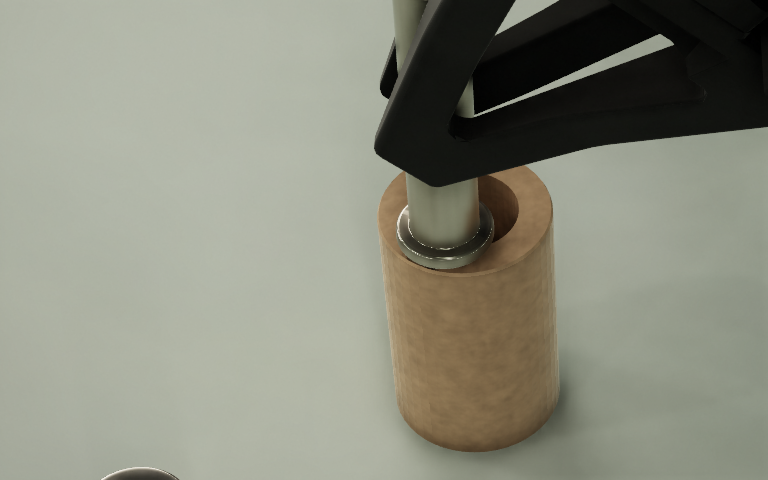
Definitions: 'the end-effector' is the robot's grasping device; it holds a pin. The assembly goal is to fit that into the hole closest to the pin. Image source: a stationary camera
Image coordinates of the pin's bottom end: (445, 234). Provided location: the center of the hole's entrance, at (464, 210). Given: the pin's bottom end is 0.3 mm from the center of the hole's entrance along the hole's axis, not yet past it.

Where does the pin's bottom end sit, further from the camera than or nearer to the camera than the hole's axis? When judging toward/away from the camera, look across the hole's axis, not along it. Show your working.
Leading end at (445, 234), hole at (464, 210)
Gap along the axis ≈ 0.3 mm
Pushed straight in, it lands at (445, 236)
Its miss has a component of 24.2 px nearer to the camera
Scale that way ≈ 3.87 px/mm
Offset = 24.2 / 3.87 = 6.3 mm
Final answer: Nearer

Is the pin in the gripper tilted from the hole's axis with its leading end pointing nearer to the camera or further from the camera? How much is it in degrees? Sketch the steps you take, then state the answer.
If it were straight, the pin would be seen about 44° from end-on
It's seen about 44° from end-on
Its top leans 44 - 44 = 0°
Final answer: 0°

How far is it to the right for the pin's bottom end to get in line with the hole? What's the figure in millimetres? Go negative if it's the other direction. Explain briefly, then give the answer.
Leading end at (445, 234), hole at (464, 210)
Gap along the axis ≈ 0.3 mm
Pushed straight in, it lands at (445, 236)
Its miss has a component of 21.1 px to the left
Scale that way ≈ 5.43 px/mm
Offset = 21.1 / 5.43 = 3.9 mm
Final answer: 3.9
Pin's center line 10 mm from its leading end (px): (442, 196)
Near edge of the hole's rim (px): (467, 249)
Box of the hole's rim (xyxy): [410, 172, 519, 249]
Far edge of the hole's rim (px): (461, 172)
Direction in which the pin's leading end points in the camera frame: [0.06, 0.69, 0.72]
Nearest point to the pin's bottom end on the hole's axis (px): (464, 209)
